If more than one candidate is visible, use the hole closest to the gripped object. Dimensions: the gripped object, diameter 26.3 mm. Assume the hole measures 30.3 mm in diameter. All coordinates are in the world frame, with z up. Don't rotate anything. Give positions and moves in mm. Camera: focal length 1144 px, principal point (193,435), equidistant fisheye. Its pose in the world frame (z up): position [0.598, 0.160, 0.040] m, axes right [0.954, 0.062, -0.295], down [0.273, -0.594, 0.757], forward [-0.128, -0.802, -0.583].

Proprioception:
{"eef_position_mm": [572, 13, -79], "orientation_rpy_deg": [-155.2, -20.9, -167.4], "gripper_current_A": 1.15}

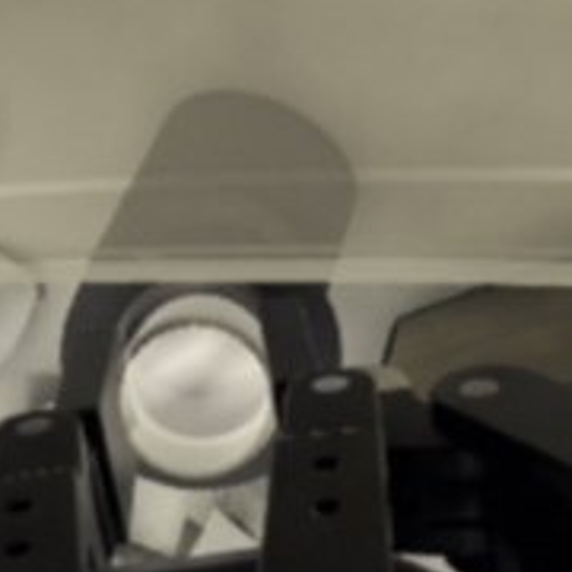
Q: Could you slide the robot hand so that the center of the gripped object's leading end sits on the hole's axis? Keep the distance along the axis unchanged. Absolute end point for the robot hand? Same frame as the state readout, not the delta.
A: [572, 13, -79]
